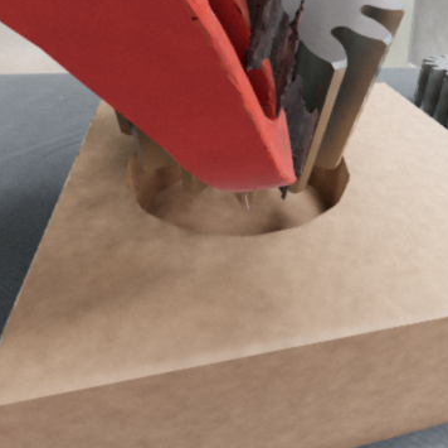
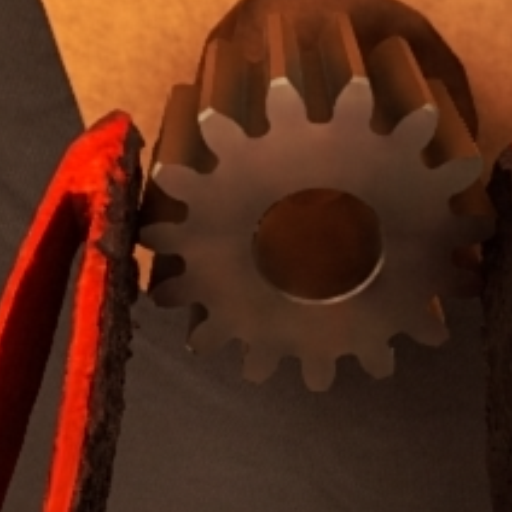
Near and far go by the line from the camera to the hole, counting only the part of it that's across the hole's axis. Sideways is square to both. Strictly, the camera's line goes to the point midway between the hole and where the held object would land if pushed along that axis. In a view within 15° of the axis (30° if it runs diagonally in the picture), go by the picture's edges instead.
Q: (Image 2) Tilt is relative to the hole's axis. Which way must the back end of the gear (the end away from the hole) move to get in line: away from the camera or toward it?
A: Away from the camera
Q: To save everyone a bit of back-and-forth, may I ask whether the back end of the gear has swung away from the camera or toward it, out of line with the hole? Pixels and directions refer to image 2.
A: Toward
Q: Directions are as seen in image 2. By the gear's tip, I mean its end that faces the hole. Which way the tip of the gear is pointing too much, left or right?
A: It points too much to the left.
